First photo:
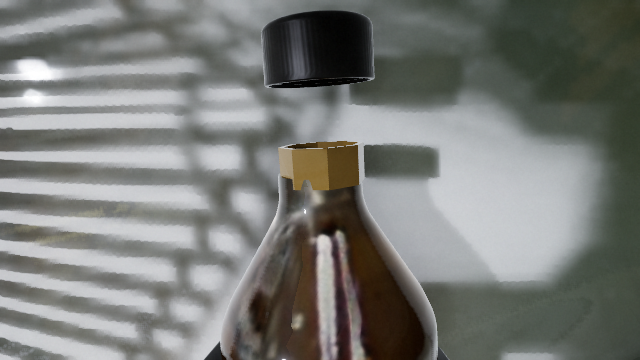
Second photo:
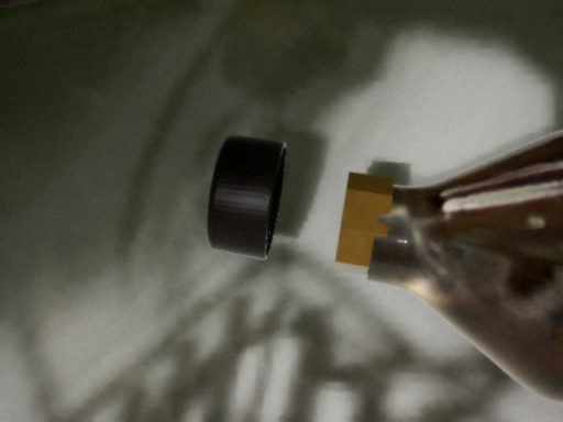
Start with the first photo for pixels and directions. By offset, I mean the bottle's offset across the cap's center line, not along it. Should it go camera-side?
Yes.

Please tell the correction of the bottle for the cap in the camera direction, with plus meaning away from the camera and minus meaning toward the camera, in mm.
-3.3 mm

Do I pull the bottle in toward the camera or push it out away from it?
Pull it in toward the camera, 3.3 mm.

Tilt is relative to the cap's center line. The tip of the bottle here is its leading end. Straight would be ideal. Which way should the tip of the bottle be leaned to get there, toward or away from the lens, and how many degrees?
Toward the lens, 2°

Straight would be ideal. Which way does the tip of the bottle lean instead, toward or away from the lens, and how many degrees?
Away from the lens, 2°

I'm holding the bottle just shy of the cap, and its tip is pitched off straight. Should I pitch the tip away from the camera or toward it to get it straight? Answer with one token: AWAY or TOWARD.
TOWARD
